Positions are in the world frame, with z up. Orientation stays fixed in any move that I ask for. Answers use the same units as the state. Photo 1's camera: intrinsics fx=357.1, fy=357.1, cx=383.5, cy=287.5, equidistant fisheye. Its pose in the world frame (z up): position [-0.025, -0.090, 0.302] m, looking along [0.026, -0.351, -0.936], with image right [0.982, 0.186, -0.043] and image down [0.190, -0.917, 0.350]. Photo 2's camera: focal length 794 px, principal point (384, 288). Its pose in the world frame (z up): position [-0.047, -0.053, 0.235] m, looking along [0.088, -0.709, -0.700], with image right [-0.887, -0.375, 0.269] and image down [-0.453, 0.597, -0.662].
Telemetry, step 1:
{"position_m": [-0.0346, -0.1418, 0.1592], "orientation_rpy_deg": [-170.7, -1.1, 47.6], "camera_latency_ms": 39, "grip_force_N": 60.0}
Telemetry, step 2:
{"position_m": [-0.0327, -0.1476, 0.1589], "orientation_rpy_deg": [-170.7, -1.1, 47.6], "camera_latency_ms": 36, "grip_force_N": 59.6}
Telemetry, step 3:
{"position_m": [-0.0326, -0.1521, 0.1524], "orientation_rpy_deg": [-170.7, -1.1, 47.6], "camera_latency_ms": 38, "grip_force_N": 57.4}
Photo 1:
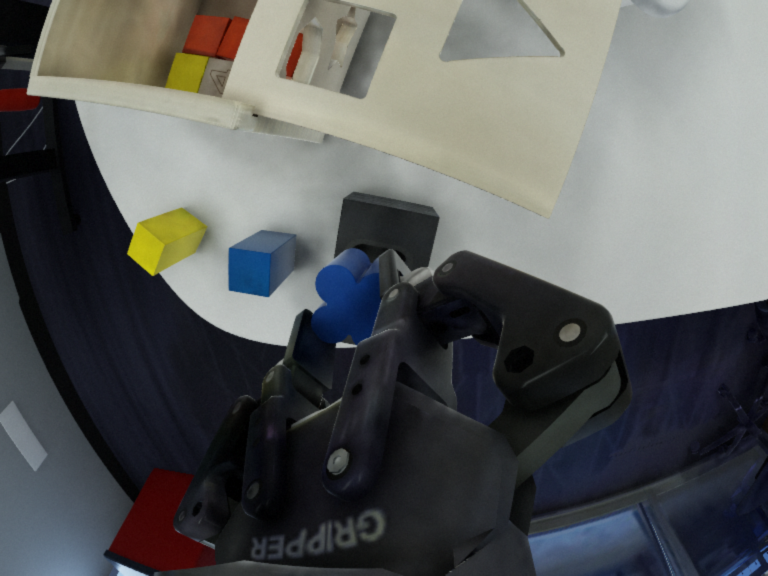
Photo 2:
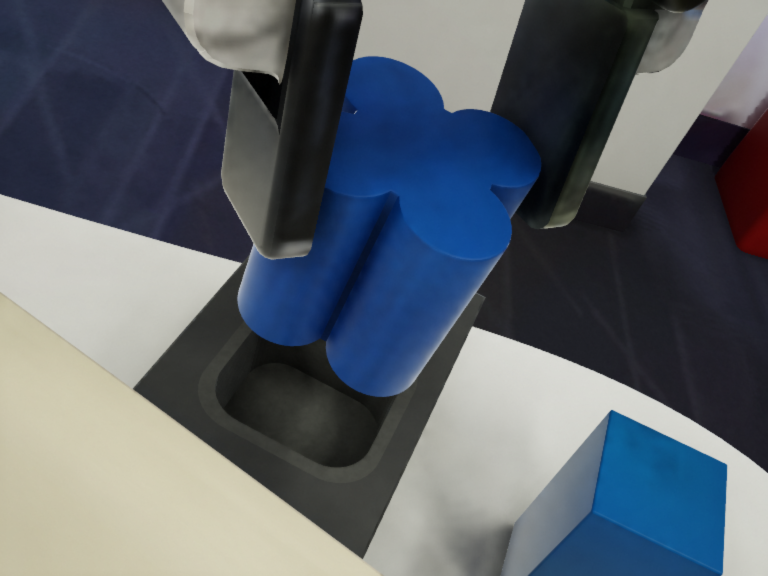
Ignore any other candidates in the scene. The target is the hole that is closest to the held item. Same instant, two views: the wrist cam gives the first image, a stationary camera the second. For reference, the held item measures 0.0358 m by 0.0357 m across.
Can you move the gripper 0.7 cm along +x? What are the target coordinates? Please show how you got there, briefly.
Now at [-0.0326, -0.1521, 0.1524]
Move by [0.0070, 0.0000, 0.0000]
x: -0.0326 + 0.0070 = -0.0256
y: -0.1521 + 0.0000 = -0.1521
z: 0.1524 + 0.0000 = 0.1524
Answer: [-0.0256, -0.1521, 0.1524]

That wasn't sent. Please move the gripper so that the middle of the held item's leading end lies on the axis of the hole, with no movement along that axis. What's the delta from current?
[0.0024, -0.0068, 0.0000]
